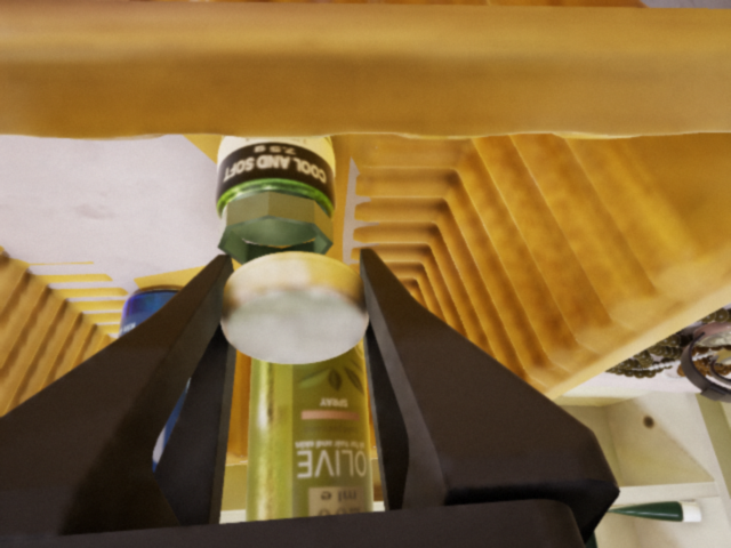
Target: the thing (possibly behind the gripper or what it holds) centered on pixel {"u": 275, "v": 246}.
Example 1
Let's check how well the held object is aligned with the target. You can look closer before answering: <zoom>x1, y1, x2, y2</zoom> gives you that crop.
<zoom>160, 160, 430, 430</zoom>
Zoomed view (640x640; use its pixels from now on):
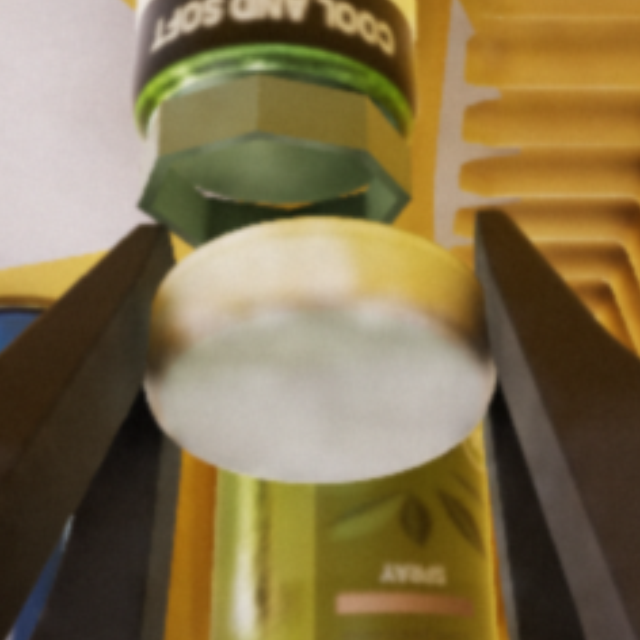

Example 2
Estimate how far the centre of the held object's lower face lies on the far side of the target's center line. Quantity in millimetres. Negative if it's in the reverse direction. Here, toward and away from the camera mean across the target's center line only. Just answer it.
0.4

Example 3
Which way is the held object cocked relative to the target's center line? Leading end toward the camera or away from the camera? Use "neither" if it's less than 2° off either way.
away

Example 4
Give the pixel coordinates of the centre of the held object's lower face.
(323, 324)

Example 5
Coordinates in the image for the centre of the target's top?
(275, 204)

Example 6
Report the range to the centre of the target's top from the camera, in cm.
12.4 cm

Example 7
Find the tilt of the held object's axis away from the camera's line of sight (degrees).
54°

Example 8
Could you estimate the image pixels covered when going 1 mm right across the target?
10.1

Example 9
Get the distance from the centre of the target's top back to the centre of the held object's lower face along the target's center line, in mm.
12.9 mm

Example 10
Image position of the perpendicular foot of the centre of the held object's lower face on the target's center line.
(272, 322)

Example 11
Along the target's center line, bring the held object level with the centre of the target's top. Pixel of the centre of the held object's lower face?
(323, 207)
